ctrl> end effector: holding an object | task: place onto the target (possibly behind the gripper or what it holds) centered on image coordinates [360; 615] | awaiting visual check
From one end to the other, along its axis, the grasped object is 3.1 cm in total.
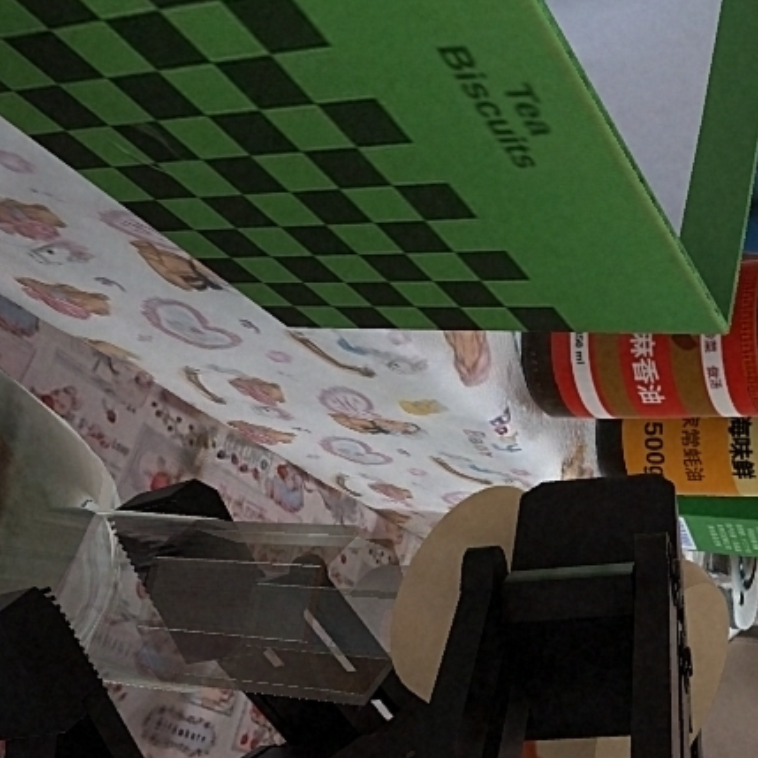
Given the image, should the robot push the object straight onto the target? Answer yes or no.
No. Swing the object's back end 20° toward the top of the picture and 9° further from the camera, pivoting on its leading end. Move the object 4.2 mm toward the bottom of the picture and 3.6 mm nearer to the camera. Then push it straight on.
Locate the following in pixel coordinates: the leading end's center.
[473, 591]
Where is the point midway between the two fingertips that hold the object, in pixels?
[620, 589]
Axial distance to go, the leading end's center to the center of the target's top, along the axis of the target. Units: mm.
15.3 mm
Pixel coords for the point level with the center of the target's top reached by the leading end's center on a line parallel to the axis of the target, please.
[378, 585]
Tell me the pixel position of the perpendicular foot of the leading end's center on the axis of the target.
[458, 622]
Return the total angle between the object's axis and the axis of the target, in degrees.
22°
